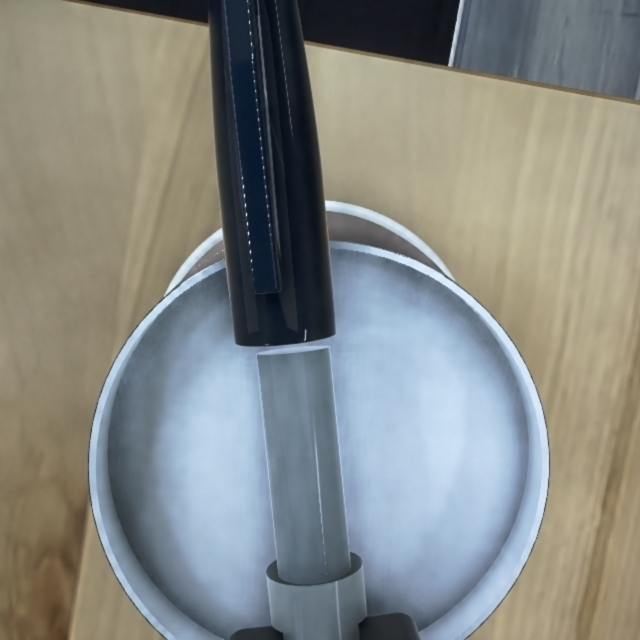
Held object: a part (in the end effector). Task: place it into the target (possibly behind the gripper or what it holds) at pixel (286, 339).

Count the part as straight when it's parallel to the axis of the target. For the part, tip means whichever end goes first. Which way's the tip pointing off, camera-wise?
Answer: Away from the camera.
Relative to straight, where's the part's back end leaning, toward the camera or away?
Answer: It's leaning toward the camera.
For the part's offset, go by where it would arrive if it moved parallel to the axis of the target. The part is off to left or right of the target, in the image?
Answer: Right
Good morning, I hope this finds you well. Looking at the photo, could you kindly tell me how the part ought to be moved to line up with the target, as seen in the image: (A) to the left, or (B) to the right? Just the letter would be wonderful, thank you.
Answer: A
